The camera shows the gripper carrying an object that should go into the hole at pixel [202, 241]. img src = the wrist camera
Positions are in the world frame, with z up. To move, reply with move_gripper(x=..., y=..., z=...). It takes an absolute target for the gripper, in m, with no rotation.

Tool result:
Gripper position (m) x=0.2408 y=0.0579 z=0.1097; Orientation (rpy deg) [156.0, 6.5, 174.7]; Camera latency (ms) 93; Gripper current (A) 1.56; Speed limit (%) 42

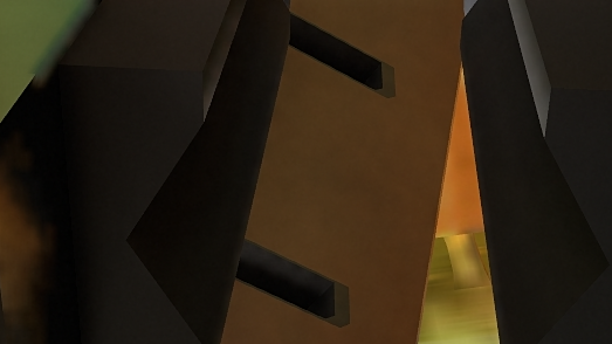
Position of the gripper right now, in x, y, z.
x=0.2408 y=0.0579 z=0.1097

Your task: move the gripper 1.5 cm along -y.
move_gripper(x=0.2408, y=0.0429, z=0.1097)
